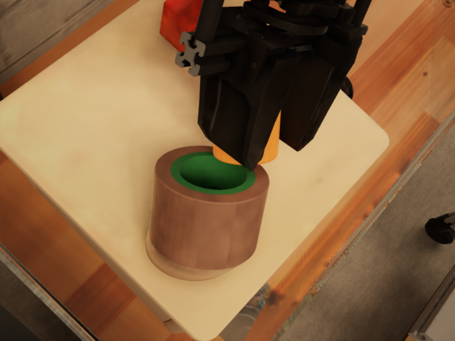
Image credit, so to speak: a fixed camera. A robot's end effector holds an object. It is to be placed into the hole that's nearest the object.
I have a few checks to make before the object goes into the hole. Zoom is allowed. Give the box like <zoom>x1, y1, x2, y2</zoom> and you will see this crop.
<zoom>100, 0, 330, 230</zoom>
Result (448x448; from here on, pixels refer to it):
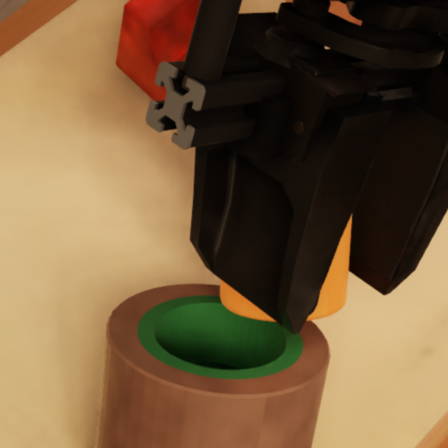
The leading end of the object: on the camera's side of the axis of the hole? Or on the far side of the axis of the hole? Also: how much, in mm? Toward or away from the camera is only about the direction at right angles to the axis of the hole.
8.7 mm to the far side
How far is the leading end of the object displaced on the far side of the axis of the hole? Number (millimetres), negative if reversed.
8.7
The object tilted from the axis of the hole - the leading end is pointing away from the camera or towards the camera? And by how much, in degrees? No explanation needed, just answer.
8° towards
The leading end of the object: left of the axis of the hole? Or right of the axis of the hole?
right
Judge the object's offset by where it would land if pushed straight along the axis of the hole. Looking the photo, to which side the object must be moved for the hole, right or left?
Left
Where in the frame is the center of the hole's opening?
[219, 334]
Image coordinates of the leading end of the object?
[282, 302]
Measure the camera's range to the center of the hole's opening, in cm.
21.6 cm
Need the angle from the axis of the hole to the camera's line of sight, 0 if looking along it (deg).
61
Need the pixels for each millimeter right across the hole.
4.9
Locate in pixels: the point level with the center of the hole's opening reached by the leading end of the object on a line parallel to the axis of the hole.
[278, 323]
